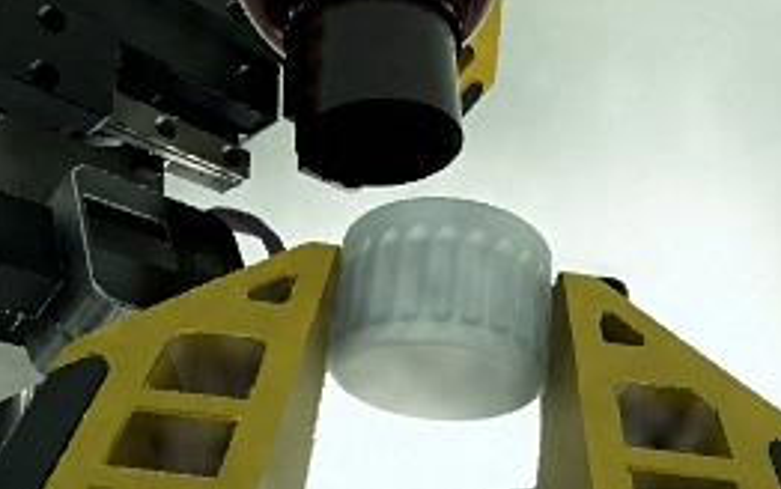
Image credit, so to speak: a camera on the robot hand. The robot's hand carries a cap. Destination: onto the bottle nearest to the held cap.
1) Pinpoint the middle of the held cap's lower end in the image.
(446, 256)
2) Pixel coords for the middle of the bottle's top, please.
(379, 146)
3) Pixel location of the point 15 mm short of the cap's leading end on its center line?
(438, 351)
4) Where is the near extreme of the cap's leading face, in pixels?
(447, 196)
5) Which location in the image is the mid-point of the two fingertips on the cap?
(446, 277)
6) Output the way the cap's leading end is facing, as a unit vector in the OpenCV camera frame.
[0.09, -0.86, 0.50]
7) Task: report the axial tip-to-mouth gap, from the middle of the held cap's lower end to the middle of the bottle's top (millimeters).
20.0
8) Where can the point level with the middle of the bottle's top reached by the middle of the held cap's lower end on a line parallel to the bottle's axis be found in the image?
(435, 135)
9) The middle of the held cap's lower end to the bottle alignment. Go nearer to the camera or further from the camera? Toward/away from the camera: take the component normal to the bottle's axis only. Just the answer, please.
further
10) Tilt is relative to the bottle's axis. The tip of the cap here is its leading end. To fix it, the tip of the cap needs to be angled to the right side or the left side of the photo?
It needs to be angled to the left side.
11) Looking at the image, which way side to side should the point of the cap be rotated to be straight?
Left
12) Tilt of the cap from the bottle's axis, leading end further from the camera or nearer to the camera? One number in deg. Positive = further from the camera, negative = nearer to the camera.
7
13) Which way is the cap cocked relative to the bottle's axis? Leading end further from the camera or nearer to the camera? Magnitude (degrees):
7 degrees further
